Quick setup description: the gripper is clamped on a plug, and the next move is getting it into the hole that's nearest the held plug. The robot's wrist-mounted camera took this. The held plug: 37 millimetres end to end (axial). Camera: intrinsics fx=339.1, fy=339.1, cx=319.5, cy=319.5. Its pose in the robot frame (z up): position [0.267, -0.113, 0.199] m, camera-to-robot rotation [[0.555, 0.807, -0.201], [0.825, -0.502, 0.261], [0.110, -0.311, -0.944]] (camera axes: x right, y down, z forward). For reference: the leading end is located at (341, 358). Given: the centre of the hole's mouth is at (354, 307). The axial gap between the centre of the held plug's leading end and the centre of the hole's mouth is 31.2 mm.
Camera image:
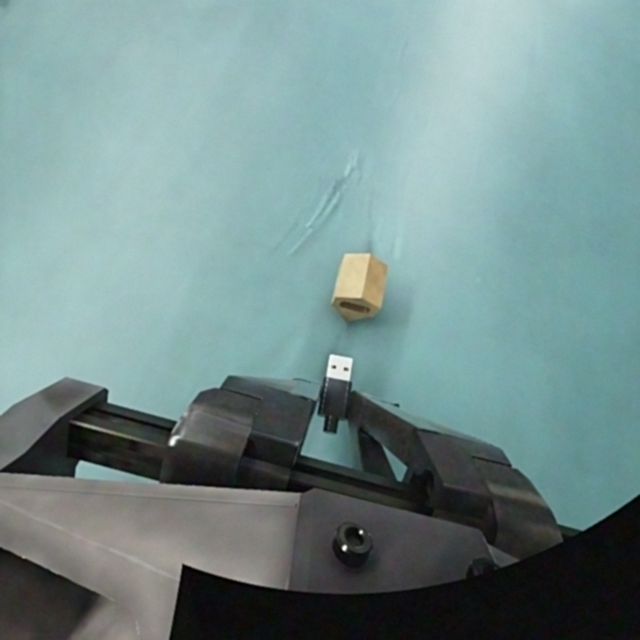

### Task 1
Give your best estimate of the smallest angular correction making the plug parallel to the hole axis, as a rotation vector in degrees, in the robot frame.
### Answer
[7, 7, -2]

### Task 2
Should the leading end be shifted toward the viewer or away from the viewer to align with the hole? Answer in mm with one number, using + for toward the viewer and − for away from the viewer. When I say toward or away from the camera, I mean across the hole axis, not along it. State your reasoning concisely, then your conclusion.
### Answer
Leading end at (341, 358), hole at (354, 307)
Gap along the axis ≈ 31.2 mm
Pushed straight in, it lands at (352, 303)
Its miss has a component of 4.0 px toward the viewer
Scale that way ≈ 0.71 px/mm
Offset = 4.0 / 0.71 = 5.6 mm
=> -5.6

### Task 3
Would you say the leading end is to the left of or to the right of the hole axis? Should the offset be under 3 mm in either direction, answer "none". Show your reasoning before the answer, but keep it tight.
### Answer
Leading end at (341, 358), hole at (354, 307)
Gap along the axis ≈ 31.2 mm
Pushed straight in, it lands at (352, 303)
Its miss has a component of 2.9 px to the left
Scale that way ≈ 1.84 px/mm
Offset = 2.9 / 1.84 = 1.6 mm
=> none

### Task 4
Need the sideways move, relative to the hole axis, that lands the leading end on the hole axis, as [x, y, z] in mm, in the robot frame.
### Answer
[1.7, 1.6, -5.3]

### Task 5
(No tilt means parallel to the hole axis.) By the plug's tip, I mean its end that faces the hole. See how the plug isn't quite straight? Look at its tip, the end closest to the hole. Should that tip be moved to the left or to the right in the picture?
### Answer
Right

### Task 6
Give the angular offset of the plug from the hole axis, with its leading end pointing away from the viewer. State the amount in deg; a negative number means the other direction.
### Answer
9

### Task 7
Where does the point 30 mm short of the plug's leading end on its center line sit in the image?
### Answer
(331, 417)

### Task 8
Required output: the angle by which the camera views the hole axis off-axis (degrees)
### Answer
68 degrees

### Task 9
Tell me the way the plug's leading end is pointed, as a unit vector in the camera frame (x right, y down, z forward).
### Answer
[0.17, -0.86, 0.48]
